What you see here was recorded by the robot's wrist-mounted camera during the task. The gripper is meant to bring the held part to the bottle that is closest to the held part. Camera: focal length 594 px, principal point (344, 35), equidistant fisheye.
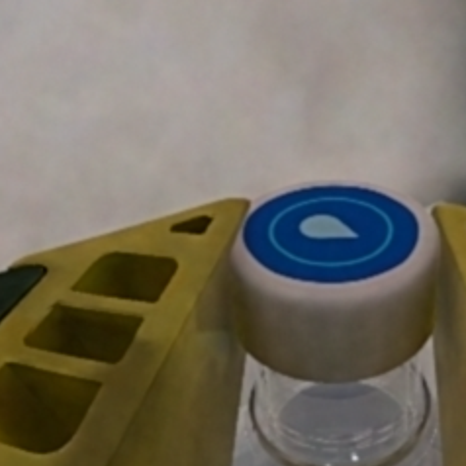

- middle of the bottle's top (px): (336, 344)
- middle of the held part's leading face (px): (333, 309)
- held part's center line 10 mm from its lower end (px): (331, 258)
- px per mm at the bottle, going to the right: 6.5
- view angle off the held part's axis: 48 degrees
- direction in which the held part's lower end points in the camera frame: [0.02, 0.96, 0.27]
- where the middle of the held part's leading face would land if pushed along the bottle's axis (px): (335, 336)
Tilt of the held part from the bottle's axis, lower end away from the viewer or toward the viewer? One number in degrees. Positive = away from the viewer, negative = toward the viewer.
-1
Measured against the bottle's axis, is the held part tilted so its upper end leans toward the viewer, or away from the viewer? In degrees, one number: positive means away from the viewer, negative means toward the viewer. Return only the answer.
1
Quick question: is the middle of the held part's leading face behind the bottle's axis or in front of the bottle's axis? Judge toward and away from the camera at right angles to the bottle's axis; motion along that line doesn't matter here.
behind
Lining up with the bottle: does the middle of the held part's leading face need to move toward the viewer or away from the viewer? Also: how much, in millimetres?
toward, 1.8 mm
